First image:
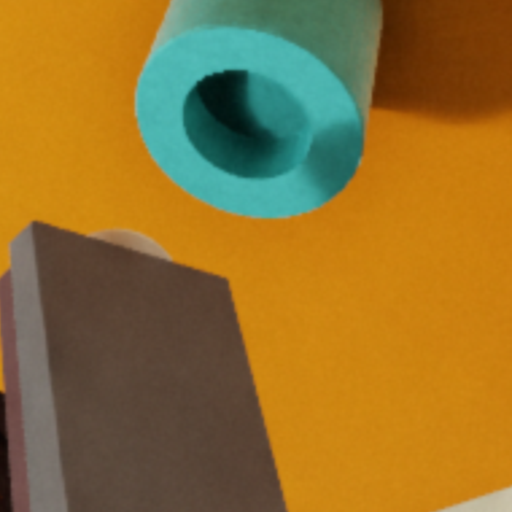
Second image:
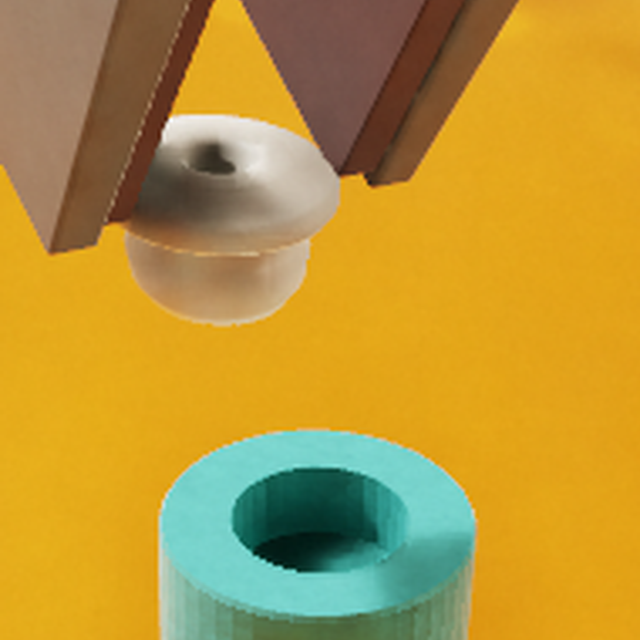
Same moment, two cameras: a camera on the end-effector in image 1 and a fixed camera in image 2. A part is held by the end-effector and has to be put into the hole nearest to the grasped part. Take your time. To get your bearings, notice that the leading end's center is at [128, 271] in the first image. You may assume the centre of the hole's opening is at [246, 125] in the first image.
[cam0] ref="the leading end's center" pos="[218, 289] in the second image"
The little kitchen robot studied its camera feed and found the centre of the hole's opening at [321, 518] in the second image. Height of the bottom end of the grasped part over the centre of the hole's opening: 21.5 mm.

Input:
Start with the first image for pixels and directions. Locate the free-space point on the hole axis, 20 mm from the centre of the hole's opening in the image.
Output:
[210, 254]

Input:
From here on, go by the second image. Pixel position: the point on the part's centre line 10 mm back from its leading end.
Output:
[218, 174]

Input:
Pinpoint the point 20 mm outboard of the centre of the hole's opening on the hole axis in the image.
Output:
[328, 316]

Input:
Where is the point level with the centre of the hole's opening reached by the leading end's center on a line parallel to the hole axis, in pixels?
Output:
[218, 511]

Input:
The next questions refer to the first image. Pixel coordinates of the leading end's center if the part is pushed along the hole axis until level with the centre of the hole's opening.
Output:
[177, 133]

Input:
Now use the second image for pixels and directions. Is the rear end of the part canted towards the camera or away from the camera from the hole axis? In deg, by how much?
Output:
away, 0.9 degrees

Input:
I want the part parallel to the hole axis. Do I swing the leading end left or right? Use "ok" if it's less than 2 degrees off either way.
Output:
ok

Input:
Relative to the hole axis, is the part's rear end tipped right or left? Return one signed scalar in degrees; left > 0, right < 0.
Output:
0.2
